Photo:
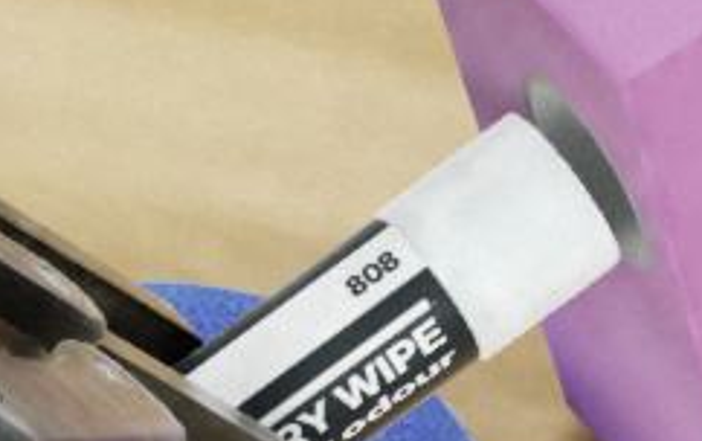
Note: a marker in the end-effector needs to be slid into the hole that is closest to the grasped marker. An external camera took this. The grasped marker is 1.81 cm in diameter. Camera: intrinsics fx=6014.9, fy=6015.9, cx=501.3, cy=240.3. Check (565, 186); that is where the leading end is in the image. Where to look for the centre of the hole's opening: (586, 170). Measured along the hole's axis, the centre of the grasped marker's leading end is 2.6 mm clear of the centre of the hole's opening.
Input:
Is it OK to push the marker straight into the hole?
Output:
Not yet. Swing the marker's back end 5 degrees toward the top of the picture and 3 degrees nearer to the camera, pivoting on its leading end. Then push it straight in.

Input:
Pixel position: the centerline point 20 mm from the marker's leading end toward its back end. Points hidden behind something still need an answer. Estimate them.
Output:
(403, 306)

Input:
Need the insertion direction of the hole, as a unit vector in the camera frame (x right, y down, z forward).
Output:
[0.83, -0.52, 0.21]

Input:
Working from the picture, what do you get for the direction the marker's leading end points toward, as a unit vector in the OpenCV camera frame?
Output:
[0.79, -0.59, 0.15]

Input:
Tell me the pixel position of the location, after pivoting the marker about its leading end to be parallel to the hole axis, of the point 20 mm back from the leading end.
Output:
(395, 292)

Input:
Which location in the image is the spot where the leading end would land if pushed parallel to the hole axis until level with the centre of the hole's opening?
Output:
(587, 173)
